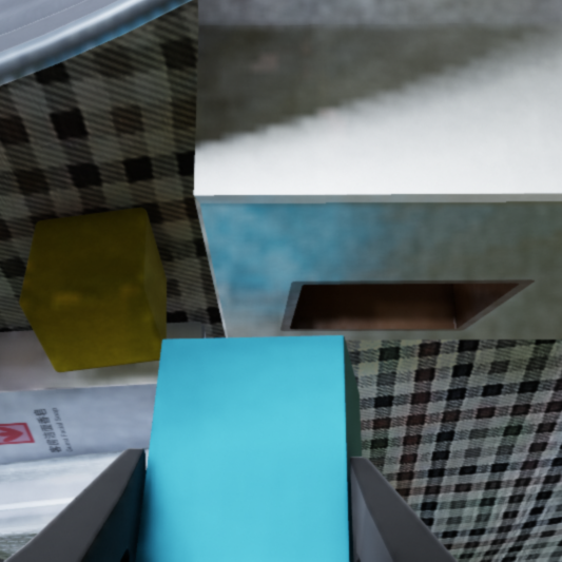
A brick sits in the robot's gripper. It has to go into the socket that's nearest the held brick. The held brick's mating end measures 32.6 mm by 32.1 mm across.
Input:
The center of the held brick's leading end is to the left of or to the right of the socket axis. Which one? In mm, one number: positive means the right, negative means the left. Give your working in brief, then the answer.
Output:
Leading end at (267, 367), socket at (389, 309)
Gap along the axis ≈ 10.1 mm
Pushed straight in, it lands at (267, 315)
Its miss has a component of 122.8 px to the left
Scale that way ≈ 5.29 px/mm
Offset = 122.8 / 5.29 = 23.2 mm
So: -23.2
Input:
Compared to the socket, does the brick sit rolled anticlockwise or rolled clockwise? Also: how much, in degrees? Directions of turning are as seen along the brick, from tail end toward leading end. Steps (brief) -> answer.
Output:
Across its leading end, its midline runs from (186, 369) to (353, 366)
Matched to the socket, that would run from (182, 362) to (353, 372)
So it's rolled about 13° anticlockwise
So: Anticlockwise, 13 deg
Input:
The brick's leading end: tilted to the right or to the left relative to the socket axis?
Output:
Right
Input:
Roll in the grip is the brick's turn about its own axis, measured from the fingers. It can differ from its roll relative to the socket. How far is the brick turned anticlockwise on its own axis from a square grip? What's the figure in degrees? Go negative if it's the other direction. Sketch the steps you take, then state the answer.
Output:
Across its leading end, its midline runs from (186, 369) to (353, 366)
Square in the fingers, that would run from (182, 362) to (353, 372)
So it's rolled about 14° anticlockwise
So: 14
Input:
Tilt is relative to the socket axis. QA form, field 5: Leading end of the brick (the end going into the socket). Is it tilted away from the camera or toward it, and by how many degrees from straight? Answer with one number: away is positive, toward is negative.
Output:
10°
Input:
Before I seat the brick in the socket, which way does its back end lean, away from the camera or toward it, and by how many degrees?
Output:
Toward the camera, by 10 degrees.
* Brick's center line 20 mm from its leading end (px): (262, 479)
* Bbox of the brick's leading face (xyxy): [158, 333, 362, 394]
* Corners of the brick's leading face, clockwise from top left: (158, 338), (343, 333), (362, 392), (209, 394)
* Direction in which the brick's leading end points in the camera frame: [0.06, -0.86, 0.51]
